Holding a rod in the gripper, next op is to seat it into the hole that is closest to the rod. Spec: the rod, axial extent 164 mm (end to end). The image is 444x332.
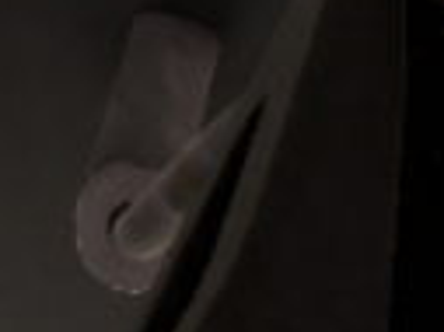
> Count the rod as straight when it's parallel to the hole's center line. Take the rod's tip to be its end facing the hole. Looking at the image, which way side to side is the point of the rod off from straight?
Left

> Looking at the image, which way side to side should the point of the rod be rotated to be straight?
Right

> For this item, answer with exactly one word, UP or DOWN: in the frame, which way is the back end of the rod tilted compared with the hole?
UP

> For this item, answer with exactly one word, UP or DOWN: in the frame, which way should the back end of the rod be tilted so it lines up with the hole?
DOWN

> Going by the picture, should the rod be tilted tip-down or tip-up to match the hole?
tip-up
